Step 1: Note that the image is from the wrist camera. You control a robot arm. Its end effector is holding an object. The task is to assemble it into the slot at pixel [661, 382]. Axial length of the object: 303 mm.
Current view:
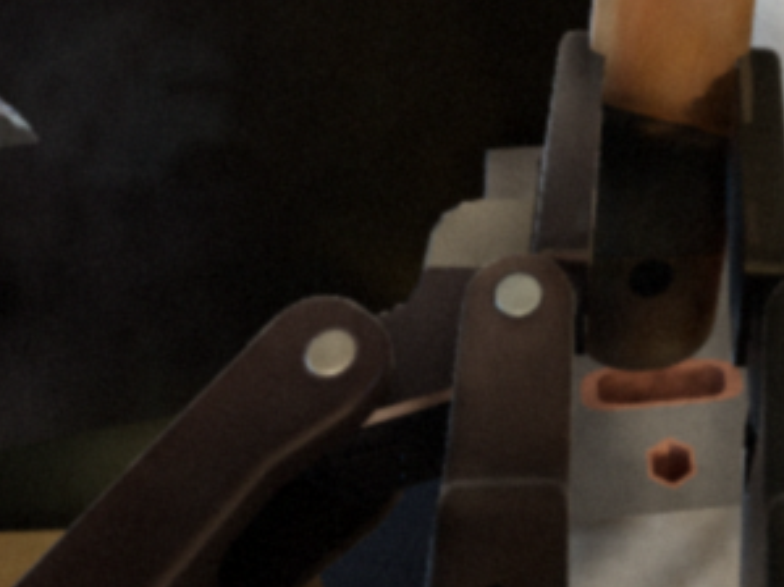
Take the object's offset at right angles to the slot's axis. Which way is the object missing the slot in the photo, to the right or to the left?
It's missing it to the left.
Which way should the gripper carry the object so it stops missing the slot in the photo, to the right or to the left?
It should carry it to the right.
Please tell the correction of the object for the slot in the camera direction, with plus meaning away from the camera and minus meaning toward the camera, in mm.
+13.2 mm
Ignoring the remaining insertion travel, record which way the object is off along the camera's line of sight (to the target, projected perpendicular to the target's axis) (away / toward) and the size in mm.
Toward, 13.2 mm
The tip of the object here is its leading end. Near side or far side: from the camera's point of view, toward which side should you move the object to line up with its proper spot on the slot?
Far side
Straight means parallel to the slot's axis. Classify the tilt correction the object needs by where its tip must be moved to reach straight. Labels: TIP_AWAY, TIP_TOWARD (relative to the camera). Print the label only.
TIP_AWAY
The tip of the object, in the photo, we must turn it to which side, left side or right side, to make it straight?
right
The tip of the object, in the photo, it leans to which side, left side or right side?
left
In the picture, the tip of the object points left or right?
left
